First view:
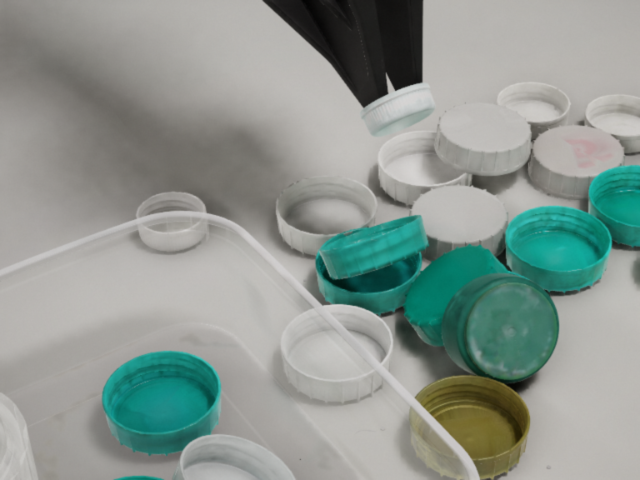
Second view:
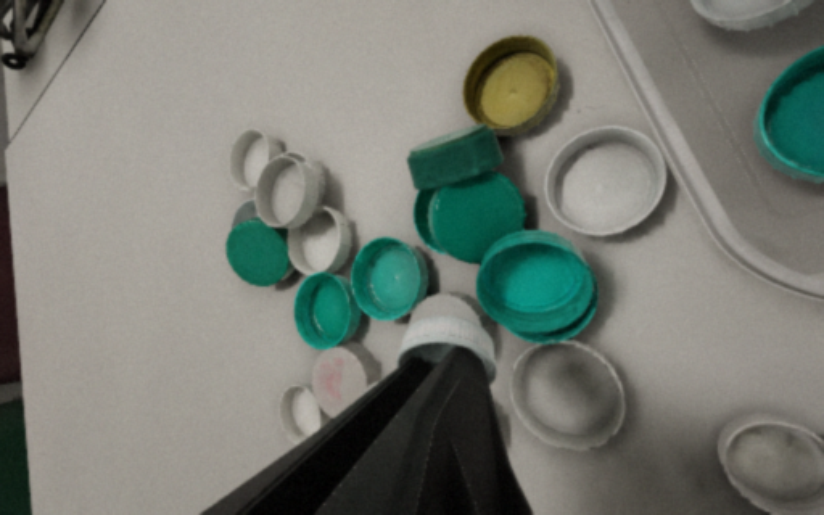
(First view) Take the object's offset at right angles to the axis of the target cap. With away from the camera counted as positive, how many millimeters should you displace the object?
5 mm
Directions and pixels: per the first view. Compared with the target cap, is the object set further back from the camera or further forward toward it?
Further forward
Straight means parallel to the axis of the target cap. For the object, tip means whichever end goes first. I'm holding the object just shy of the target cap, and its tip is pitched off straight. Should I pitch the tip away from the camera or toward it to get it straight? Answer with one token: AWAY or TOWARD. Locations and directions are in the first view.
AWAY
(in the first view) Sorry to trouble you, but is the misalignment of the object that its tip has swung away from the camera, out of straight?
No
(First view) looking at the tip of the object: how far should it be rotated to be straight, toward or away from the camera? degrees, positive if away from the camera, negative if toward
+11.0°
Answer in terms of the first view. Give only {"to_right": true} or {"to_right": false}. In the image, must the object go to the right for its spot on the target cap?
{"to_right": false}
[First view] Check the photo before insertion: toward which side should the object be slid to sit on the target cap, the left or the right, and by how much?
The left, 25 mm
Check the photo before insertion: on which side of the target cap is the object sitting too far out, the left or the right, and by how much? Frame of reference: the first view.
The right, 25 mm
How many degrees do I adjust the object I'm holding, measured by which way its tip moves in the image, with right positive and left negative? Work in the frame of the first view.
-4.4°
